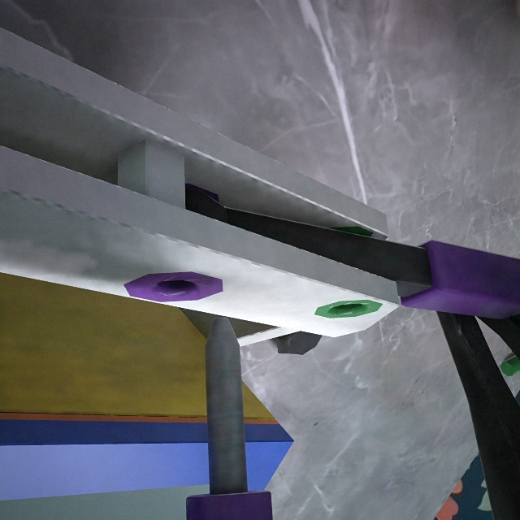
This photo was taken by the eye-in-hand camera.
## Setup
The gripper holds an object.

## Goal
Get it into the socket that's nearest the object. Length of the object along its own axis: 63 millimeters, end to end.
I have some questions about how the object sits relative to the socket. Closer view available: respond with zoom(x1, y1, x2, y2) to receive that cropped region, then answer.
zoom(120, 180, 430, 490)
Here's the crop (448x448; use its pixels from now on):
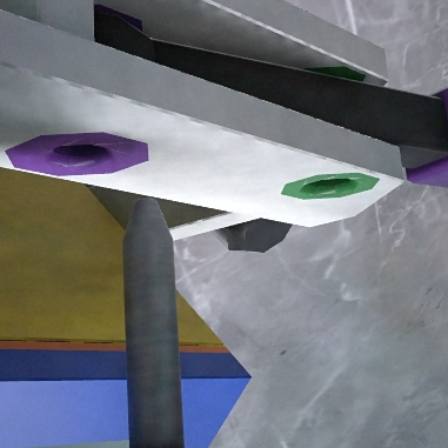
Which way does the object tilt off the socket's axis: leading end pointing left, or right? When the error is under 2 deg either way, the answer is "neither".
neither
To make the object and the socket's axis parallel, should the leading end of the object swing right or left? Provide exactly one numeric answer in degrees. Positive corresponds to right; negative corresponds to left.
0
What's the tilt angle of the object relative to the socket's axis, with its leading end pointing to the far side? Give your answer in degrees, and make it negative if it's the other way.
-1
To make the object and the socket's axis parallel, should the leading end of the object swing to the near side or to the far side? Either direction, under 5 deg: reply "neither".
neither
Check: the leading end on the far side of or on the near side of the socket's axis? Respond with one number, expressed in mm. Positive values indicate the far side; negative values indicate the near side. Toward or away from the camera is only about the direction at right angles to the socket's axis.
-2.4
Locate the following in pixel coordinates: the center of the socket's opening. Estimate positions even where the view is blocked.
[79, 155]
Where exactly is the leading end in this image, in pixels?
[145, 199]
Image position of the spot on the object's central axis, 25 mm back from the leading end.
[155, 421]
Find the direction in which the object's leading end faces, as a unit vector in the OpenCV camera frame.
[-0.06, -0.94, 0.33]
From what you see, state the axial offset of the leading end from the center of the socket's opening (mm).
6.5 mm
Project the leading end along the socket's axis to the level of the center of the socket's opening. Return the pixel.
[143, 147]
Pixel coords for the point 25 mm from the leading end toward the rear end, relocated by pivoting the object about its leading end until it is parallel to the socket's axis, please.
[155, 421]
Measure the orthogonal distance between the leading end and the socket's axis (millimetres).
8.2 mm
